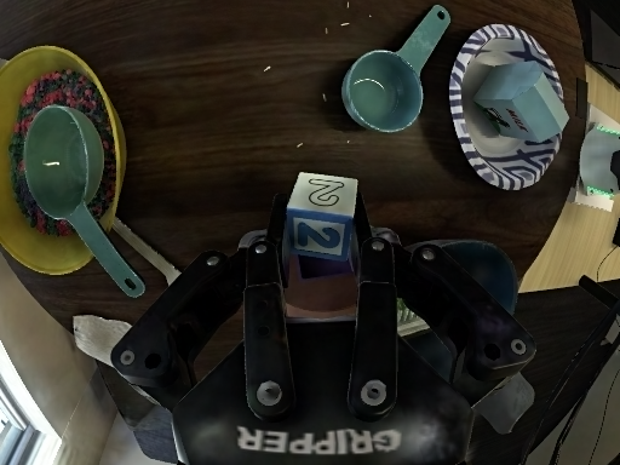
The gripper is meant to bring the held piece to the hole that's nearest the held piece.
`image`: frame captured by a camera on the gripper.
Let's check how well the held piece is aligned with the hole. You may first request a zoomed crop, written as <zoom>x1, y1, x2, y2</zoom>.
<zoom>220, 170, 410, 360</zoom>
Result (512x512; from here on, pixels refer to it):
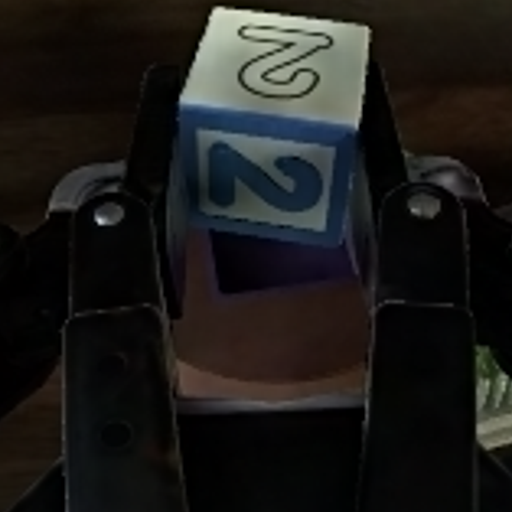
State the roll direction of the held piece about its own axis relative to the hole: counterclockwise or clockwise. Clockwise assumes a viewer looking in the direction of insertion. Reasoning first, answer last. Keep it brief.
Across its leading end, its midline runs from (199, 171) to (348, 191)
Matched to the hole, that would run from (198, 188) to (346, 173)
So it's rolled about 19° clockwise
Answer: Clockwise
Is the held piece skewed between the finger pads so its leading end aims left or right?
Left
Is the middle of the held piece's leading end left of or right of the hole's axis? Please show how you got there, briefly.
Leading end at (273, 181), hole at (281, 228)
Gap along the axis ≈ 20.0 mm
Pushed straight in, it lands at (276, 247)
Its miss has a component of 5.7 px left
Scale that way ≈ 4.53 px/mm
Offset = 5.7 / 4.53 = 1.3 mm
Answer: Left
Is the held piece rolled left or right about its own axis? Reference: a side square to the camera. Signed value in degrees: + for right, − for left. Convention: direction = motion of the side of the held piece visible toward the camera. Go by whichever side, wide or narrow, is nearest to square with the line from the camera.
-6
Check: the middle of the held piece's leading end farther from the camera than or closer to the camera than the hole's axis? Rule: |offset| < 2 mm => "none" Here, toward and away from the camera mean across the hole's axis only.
Closer
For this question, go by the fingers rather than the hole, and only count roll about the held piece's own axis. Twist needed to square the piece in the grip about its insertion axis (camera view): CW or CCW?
CCW
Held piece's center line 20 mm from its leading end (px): (277, 104)
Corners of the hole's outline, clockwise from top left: (201, 187), (333, 168), (369, 272), (220, 296)
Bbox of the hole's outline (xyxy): [201, 168, 369, 296]
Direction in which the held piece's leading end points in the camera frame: [-0.01, 0.71, 0.70]
